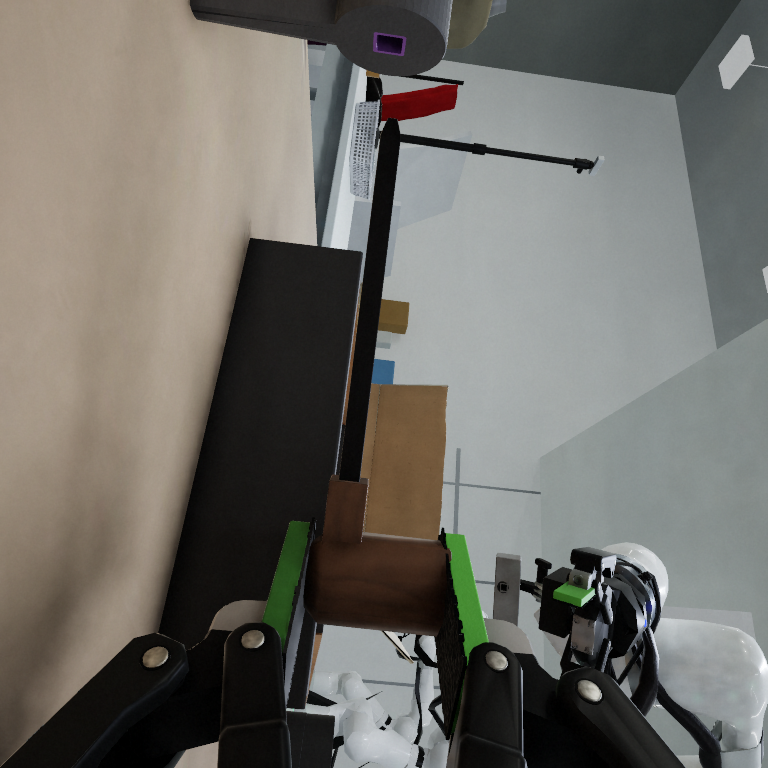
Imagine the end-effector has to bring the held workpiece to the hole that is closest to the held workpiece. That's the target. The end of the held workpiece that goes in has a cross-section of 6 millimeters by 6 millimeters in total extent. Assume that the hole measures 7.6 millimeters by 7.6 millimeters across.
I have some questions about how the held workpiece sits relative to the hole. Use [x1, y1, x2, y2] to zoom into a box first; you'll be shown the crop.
[290, 0, 530, 240]
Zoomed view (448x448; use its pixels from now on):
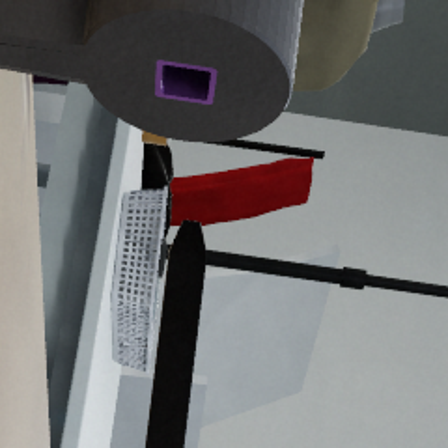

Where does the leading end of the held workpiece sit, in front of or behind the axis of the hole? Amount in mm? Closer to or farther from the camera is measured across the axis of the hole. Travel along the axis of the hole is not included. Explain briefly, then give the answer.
Leading end at [191, 224], hole at [185, 83]
Gap along the axis ≈ 22.2 mm
Pushed straight in, it lands at [208, 79]
Its miss has a component of 6.7 px toward the viewer
Scale that way ≈ 3.9 px/mm
Offset = 6.7 / 3.9 = 1.7 mm
Answer: in front, 1.7 mm

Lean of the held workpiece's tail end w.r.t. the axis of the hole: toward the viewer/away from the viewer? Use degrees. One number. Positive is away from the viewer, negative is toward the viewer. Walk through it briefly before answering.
Leading end at [191, 224]
30 mm back along its center line: [169, 412]
If it were straight, that would be at [168, 415]
The difference has a component of 3.5 px toward the viewer
At about 1.68 px/mm, that's 3.5 / 1.68 = 2.1 mm
Its tail end leans asin(2.1 / 30) = 4° that way, so its leading end points away from the viewer
Answer: -4

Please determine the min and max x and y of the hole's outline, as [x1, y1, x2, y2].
[160, 64, 211, 100]

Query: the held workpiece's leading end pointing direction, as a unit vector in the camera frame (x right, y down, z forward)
[0.12, -0.99, 0.02]

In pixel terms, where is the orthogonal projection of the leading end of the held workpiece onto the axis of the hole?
[168, 226]
